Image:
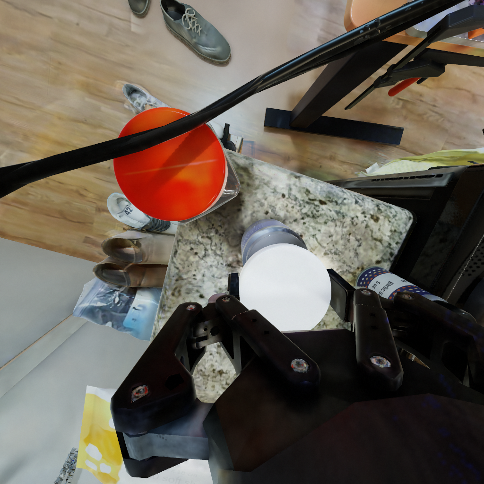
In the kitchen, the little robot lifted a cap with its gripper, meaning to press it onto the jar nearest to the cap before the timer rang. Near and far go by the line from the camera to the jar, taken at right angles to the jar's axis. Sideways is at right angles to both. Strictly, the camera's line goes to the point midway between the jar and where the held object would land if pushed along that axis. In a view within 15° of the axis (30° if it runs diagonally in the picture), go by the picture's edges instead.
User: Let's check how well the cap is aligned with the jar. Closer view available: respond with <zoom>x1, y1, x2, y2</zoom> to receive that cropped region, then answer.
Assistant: <zoom>190, 170, 360, 340</zoom>
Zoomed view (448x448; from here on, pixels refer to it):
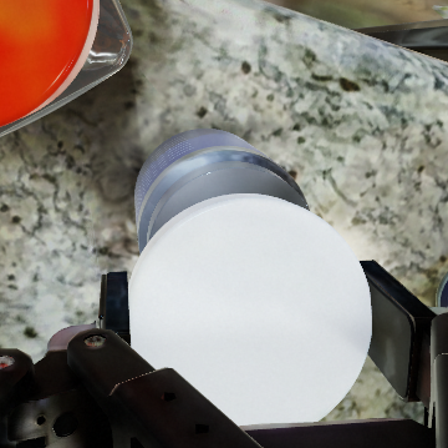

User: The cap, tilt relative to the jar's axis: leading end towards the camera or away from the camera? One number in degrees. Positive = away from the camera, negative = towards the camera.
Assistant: 10

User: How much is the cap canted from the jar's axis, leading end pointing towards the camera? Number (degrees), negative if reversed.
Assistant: -10

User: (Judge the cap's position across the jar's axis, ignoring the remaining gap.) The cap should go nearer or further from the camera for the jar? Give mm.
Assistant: Nearer, 2.0 mm.

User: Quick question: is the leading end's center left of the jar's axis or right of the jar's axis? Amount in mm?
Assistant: left, 6.1 mm

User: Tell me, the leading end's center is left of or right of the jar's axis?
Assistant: left
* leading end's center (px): (242, 310)
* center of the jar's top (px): (232, 251)
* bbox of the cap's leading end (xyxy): [125, 193, 358, 425]
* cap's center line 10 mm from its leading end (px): (249, 320)
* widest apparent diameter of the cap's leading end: 236 px
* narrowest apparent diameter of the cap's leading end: 229 px
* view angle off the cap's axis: 18°
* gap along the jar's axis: 35.8 mm
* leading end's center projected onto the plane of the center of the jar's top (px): (219, 264)
